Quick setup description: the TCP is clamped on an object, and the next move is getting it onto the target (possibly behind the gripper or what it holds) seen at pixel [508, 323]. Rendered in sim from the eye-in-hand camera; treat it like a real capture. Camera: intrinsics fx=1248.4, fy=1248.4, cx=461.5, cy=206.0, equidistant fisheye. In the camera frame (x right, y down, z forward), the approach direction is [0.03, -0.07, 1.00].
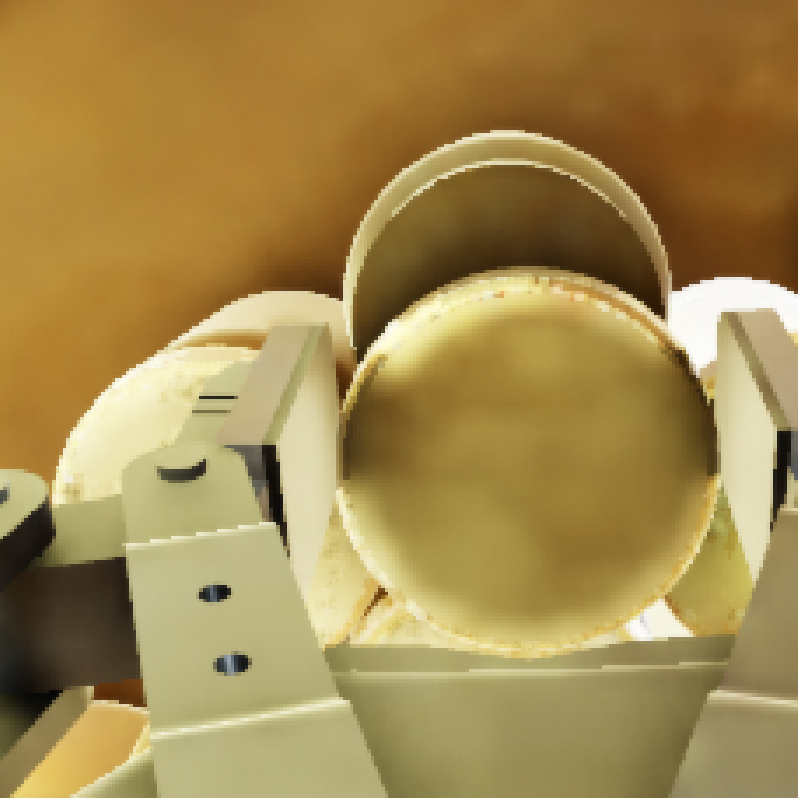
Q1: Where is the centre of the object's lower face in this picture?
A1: [527, 455]
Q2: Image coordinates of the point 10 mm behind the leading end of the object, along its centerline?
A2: [528, 471]
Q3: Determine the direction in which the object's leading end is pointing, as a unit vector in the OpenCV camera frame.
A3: [0.05, -0.01, 1.00]
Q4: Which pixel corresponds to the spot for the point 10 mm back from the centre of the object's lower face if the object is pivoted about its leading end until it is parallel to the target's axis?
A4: [529, 476]
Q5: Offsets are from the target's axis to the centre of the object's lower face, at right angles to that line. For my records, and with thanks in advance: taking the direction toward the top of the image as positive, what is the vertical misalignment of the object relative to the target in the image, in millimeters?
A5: -17.2 mm
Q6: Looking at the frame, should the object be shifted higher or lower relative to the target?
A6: Higher
